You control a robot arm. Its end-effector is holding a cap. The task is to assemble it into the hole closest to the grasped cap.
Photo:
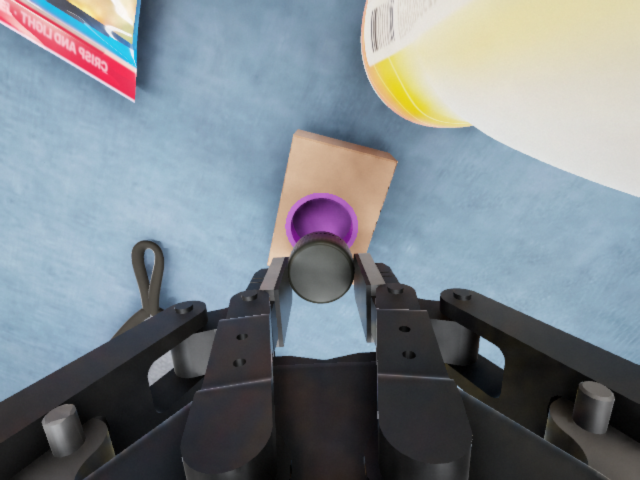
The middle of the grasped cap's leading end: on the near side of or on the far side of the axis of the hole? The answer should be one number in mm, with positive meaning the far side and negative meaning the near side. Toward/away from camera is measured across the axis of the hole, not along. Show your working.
Leading end at (321, 260), hole at (321, 227)
Gap along the axis ≈ 16.1 mm
Pushed straight in, it lands at (321, 246)
Its miss has a component of 18.1 px to the far side
Scale that way ≈ 1.79 px/mm
Offset = 18.1 / 1.79 = 10.1 mm
So: 10.1
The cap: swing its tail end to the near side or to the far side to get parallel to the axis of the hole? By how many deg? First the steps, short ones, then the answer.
If it were straight, the cap would be seen about 28° from end-on
It's seen about 19° from end-on
Its tail end leans 28 - 19 = 9° to the near side, so its leading end points to the far side
So: far side, 9 deg
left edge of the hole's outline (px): (290, 226)
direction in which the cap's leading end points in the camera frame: [0.02, -0.25, 0.97]
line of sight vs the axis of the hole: 22 deg
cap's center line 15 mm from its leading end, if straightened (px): (320, 277)
